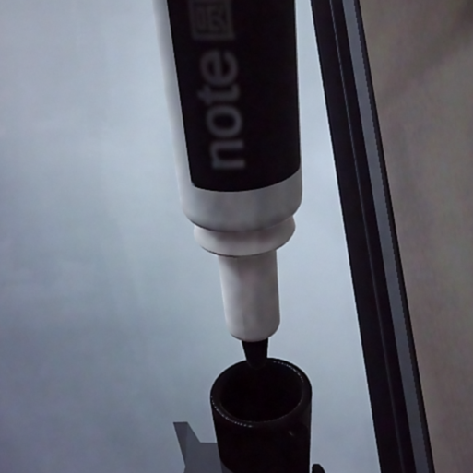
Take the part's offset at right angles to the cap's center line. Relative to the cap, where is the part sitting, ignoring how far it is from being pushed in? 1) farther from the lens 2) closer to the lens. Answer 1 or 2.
1
